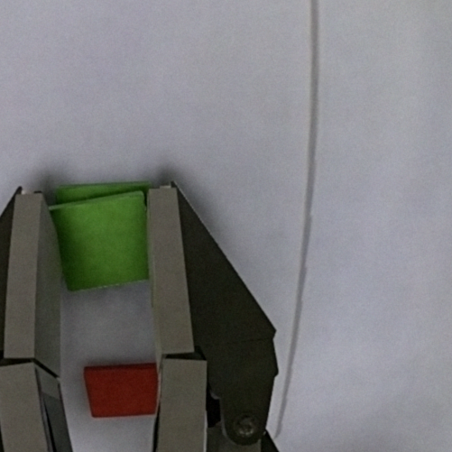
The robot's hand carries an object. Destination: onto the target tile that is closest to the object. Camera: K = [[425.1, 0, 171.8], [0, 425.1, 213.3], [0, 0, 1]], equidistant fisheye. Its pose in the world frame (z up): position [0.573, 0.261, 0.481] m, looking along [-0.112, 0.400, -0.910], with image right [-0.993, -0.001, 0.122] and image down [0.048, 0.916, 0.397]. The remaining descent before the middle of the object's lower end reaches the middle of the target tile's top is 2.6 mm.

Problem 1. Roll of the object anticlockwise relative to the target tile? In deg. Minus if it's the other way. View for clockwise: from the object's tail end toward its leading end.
+8
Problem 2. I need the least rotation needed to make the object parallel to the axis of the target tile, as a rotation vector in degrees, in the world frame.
[2, -1, 0]
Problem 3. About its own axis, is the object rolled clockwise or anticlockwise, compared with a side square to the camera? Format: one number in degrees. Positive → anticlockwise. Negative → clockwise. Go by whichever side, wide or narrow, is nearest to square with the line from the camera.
+16
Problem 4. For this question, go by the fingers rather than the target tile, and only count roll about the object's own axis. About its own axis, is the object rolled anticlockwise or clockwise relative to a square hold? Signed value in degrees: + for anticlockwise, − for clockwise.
+8
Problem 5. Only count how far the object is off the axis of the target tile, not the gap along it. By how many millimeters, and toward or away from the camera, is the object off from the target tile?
2.0 mm away from the camera.
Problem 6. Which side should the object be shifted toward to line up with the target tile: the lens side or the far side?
the lens side
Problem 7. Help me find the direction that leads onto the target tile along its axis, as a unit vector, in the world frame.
[0.00, 0.00, -1.00]
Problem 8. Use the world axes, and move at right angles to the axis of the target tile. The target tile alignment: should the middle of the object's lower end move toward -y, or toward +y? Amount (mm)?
-y, 1.9 mm
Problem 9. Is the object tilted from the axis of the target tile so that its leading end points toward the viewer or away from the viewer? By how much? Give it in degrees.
toward, 2°
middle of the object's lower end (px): (103, 241)
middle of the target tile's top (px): (105, 230)
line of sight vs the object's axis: 29°
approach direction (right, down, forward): [-0.12, -0.40, 0.91]
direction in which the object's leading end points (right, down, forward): [-0.11, -0.43, 0.90]
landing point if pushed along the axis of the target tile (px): (103, 237)
